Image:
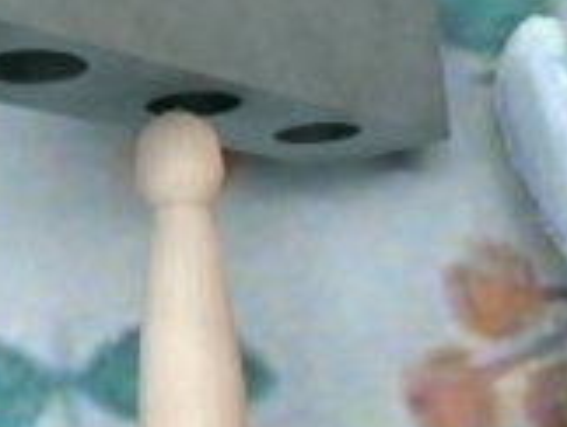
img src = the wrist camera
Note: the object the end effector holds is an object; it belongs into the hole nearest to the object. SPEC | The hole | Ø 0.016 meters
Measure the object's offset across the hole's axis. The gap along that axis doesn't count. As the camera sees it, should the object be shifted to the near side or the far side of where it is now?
the far side
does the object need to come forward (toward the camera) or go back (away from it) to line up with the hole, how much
back, 6 mm
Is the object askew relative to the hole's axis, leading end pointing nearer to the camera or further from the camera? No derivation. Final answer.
further
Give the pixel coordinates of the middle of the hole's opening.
(193, 105)
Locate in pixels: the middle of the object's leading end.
(175, 112)
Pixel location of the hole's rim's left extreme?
(144, 107)
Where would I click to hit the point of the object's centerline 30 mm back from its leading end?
(186, 302)
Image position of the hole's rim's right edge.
(243, 102)
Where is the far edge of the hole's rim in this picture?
(194, 117)
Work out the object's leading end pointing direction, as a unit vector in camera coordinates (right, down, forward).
[-0.05, -0.95, 0.30]
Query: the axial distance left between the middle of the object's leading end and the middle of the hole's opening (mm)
3 mm
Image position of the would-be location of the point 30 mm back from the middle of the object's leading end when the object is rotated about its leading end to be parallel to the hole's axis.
(186, 304)
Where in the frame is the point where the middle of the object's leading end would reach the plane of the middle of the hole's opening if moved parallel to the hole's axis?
(174, 95)
